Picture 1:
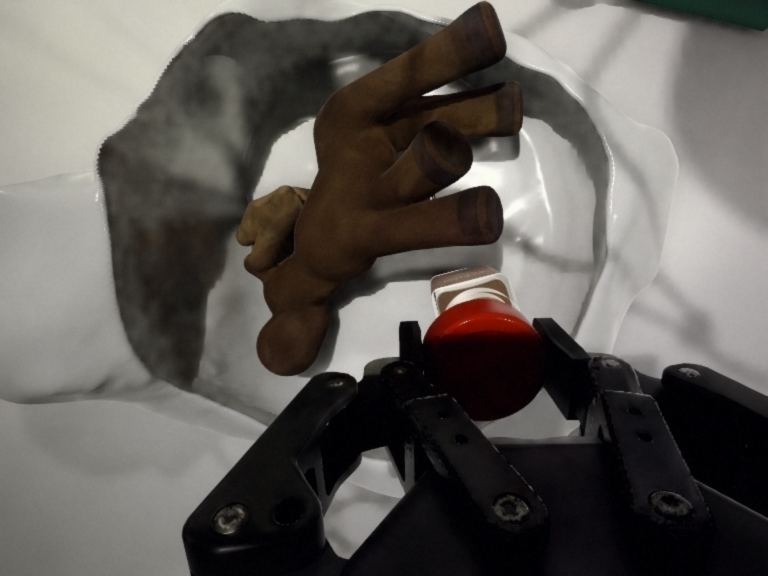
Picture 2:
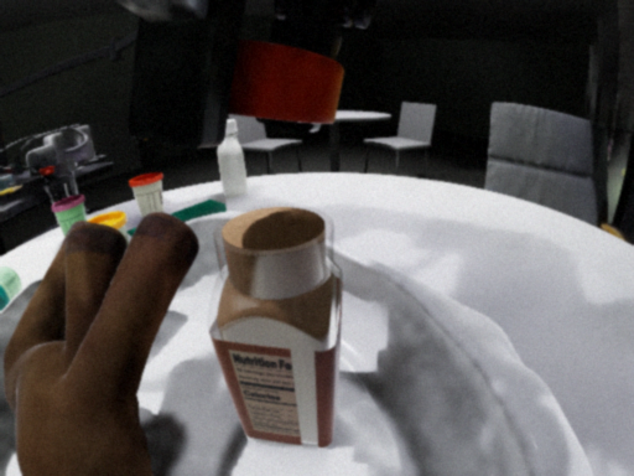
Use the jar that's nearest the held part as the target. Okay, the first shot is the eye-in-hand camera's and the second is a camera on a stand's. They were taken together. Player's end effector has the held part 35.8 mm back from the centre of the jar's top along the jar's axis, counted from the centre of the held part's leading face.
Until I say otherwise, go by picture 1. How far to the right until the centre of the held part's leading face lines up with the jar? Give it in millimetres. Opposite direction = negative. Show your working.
Leading end at (478, 351), jar at (484, 331)
Gap along the axis ≈ 35.8 mm
Pushed straight on, it lands at (469, 331)
Its miss has a component of 14.9 px to the left
Scale that way ≈ 2.15 px/mm
Offset = 14.9 / 2.15 = 6.9 mm
=> 6.9
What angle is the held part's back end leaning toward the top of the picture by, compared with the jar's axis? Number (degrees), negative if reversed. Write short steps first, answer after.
Leading end at (478, 351)
10 mm back along its center line: (483, 364)
If it were straight, that would be at (481, 359)
The difference has a component of 5.2 px toward the bottom of the picture
At about 2.66 px/mm, that's 5.2 / 2.66 = 2.0 mm
Its back end leans asin(2.0 / 10) = 12° that way, so its leading end points toward the top of the picture
=> -12
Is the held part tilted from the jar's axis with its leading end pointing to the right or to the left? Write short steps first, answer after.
Leading end at (478, 351)
10 mm back along its center line: (483, 364)
If it were straight, that would be at (481, 359)
The difference has a component of 2.5 px to the right
At about 2.8 px/mm, that's 2.5 / 2.8 = 0.9 mm
Its back end leans asin(0.9 / 10) = 5° that way, so its leading end points to the left
=> Left
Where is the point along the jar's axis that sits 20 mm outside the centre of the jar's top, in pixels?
(490, 341)
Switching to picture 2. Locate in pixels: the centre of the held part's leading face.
(251, 109)
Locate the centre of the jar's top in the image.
(273, 224)
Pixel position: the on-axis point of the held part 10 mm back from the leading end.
(257, 71)
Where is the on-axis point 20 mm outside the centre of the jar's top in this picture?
(267, 161)
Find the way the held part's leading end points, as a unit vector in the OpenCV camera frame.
[-0.19, 0.88, 0.43]
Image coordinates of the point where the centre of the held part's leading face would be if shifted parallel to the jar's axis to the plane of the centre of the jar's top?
(262, 233)
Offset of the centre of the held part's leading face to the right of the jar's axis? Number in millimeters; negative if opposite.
-3.6
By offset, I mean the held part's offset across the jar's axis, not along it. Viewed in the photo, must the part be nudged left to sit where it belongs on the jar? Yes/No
No
